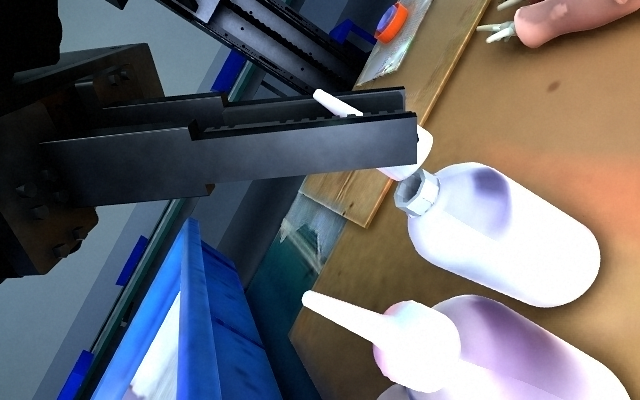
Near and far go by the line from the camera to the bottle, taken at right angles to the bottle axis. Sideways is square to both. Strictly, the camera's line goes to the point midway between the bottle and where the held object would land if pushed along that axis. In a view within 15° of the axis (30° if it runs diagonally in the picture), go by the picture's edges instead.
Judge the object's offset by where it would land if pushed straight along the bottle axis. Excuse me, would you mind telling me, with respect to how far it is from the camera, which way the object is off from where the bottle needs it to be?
Too far from the camera

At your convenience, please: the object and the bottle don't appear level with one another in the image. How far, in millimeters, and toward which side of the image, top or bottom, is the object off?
Toward the top, 8 mm
